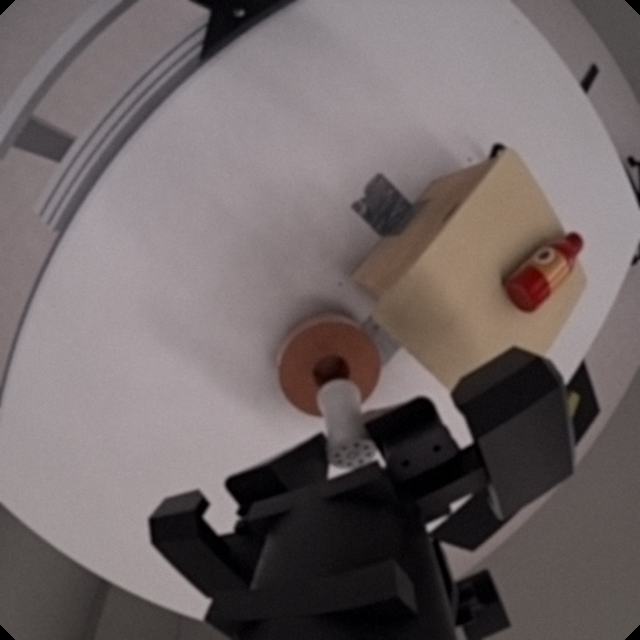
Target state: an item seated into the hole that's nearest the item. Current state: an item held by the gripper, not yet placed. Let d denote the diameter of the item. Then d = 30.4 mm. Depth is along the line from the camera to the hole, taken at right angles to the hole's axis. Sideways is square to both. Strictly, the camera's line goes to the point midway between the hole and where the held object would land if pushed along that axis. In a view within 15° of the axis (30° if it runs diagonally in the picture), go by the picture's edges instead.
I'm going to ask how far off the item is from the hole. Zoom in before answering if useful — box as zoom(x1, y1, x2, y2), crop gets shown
zoom(250, 350, 420, 520)
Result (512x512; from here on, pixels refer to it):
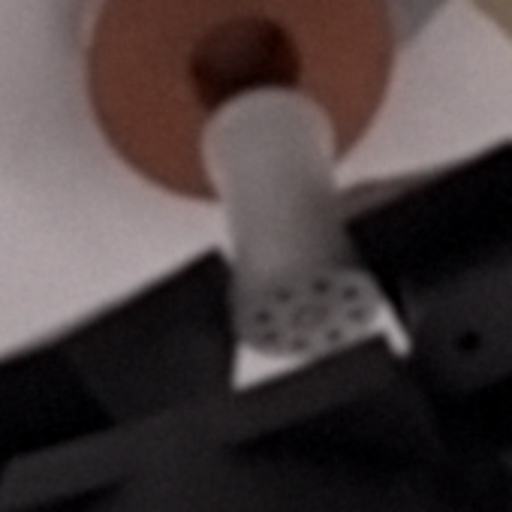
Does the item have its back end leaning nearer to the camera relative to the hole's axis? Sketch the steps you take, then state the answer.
Leading end at (265, 136)
50 mm back along its center line: (304, 297)
If it were straight, that would be at (319, 251)
The difference has a component of 39.4 px further from the camera
At about 3.92 px/mm, that's 39.4 / 3.92 = 10.1 mm
Its back end leans asin(10.1 / 50) = 12° that way, so its leading end points nearer to the camera
Answer: no
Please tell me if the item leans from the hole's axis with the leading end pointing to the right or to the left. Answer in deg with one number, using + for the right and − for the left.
8
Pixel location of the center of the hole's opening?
(245, 69)
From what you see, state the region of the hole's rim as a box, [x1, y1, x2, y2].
[187, 15, 301, 122]
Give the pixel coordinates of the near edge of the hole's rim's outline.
(222, 21)
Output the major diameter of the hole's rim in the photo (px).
117 px
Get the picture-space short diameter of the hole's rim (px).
104 px
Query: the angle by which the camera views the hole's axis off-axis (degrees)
25°
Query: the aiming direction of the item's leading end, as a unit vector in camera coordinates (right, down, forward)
[-0.11, -0.45, 0.89]
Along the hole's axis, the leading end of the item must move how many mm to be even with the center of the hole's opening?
35.3 mm
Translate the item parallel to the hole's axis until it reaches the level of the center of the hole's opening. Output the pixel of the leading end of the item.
(239, 78)
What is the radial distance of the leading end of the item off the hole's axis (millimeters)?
3.0 mm
